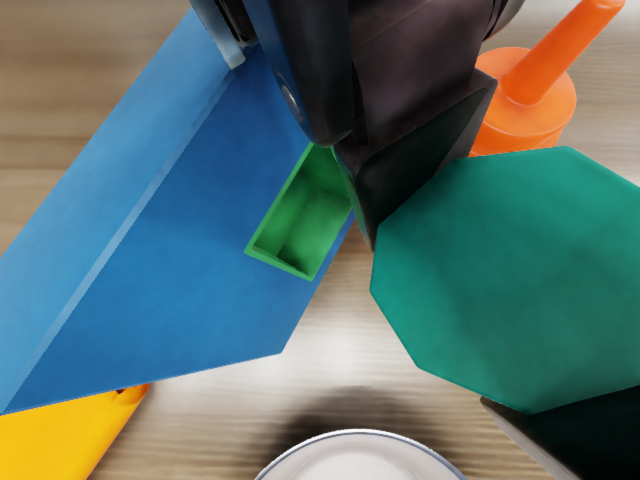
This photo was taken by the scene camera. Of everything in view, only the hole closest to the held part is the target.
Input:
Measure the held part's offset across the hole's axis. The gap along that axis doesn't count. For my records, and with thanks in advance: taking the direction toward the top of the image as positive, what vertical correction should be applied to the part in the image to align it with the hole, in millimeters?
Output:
+1 mm

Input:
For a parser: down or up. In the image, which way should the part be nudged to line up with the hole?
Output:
up

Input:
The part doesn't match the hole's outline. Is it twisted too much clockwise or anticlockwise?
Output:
anticlockwise

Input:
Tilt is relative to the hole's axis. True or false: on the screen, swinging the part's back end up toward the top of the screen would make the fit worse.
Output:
True

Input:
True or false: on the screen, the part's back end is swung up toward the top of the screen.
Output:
True

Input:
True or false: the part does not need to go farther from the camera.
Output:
False

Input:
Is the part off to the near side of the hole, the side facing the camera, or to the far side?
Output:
near

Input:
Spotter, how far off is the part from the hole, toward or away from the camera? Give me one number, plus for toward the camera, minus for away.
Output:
+3 mm

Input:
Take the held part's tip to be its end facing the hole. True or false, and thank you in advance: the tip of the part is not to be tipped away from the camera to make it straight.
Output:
True

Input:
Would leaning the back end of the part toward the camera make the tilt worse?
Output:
Yes
